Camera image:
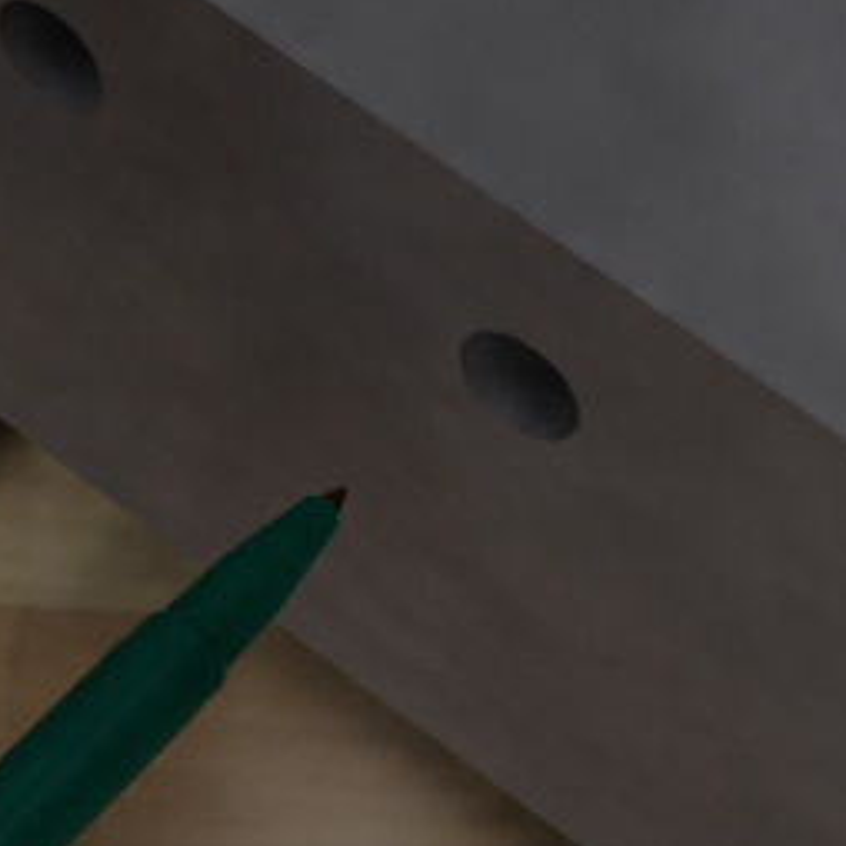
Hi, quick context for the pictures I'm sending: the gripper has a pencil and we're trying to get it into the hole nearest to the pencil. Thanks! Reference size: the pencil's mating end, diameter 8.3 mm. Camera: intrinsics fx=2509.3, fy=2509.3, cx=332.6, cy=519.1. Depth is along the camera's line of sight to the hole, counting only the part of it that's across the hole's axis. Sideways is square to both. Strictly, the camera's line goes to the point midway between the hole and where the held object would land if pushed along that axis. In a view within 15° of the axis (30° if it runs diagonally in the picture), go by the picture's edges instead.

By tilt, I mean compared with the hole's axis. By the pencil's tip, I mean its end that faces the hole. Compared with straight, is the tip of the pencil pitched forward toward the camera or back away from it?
The tip is pitched back away from the camera.
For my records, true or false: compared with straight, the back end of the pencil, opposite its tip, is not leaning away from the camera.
True
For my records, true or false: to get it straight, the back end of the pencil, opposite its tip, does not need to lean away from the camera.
False
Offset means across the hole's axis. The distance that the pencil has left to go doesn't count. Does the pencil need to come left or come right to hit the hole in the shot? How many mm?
Right, 5.4 mm
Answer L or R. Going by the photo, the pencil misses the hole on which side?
L
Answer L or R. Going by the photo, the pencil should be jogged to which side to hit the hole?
R
